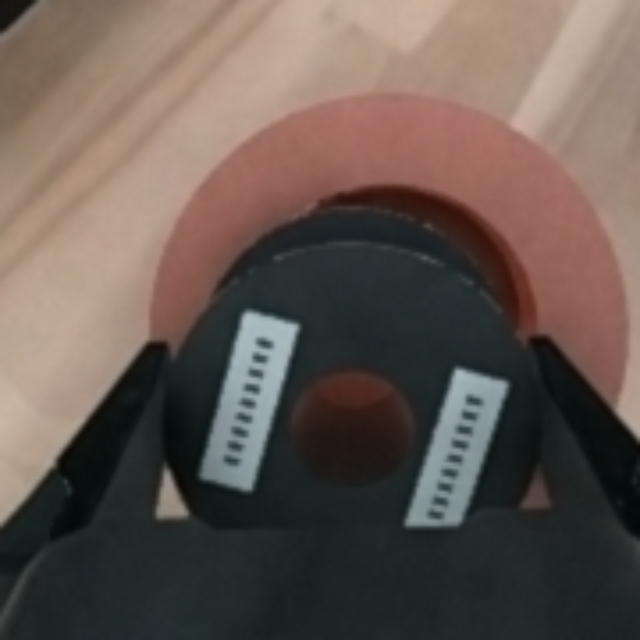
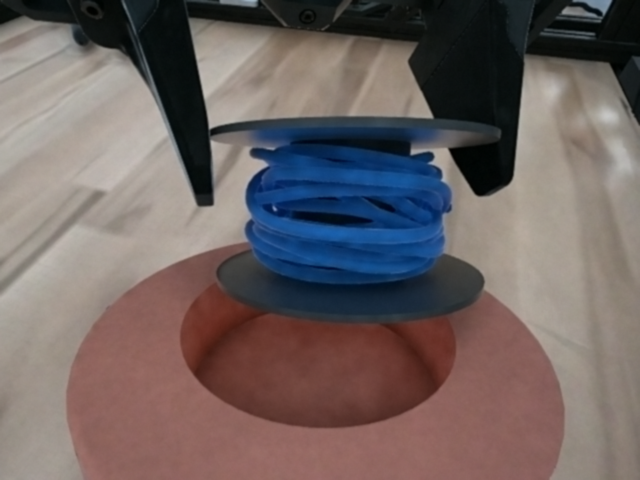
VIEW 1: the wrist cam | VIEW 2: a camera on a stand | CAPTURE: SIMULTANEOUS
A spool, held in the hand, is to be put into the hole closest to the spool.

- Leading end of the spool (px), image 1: (353, 359)
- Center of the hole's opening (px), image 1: (389, 333)
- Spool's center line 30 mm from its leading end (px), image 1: (352, 415)
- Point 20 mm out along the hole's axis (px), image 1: (392, 346)
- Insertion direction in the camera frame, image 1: [0.00, 0.00, 1.00]
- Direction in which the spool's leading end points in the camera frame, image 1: [0.01, -0.19, 0.98]
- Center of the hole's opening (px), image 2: (319, 314)
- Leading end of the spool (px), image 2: (346, 269)
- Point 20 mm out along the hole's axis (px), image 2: (322, 248)
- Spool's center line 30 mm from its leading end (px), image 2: (349, 161)
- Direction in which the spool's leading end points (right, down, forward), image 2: [-0.01, 0.98, 0.20]
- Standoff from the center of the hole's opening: 11 mm
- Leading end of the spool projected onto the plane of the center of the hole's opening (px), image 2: (343, 302)
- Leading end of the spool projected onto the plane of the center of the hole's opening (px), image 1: (353, 352)
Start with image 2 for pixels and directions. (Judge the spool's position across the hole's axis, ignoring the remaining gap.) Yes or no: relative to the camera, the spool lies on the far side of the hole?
Yes
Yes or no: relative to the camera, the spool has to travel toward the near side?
Yes
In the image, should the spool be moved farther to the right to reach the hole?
No
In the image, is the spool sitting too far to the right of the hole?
Yes
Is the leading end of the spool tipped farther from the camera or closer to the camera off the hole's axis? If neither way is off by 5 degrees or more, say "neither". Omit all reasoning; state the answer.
Closer
